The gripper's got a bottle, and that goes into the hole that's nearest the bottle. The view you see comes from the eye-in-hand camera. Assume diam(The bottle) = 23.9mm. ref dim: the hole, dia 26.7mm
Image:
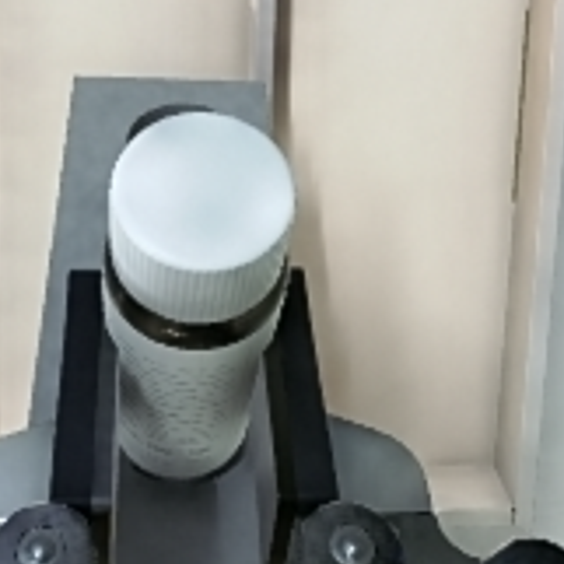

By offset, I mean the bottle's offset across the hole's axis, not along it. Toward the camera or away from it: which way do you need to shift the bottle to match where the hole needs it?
Away
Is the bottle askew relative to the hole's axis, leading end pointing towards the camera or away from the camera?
Away
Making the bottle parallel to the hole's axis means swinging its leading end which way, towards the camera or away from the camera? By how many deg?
Towards, 13°
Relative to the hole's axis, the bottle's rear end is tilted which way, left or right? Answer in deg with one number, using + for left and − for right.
-1
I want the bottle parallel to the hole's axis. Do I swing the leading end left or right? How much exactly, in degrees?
Right, 1°
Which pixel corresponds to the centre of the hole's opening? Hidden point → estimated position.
(183,415)
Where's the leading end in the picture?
(179,413)
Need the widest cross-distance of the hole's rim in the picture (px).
149 px
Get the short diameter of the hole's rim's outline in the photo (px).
132 px
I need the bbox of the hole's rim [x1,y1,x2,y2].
[108, 352, 257, 485]
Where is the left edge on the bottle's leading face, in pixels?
(113,409)
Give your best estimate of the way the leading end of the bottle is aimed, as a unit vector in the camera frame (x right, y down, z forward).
[-0.07, 0.57, 0.82]
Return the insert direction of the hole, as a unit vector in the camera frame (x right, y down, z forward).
[-0.06, 0.74, 0.67]
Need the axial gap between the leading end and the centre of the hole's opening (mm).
3.7 mm
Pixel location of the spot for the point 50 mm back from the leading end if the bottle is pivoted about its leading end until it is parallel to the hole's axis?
(191,222)
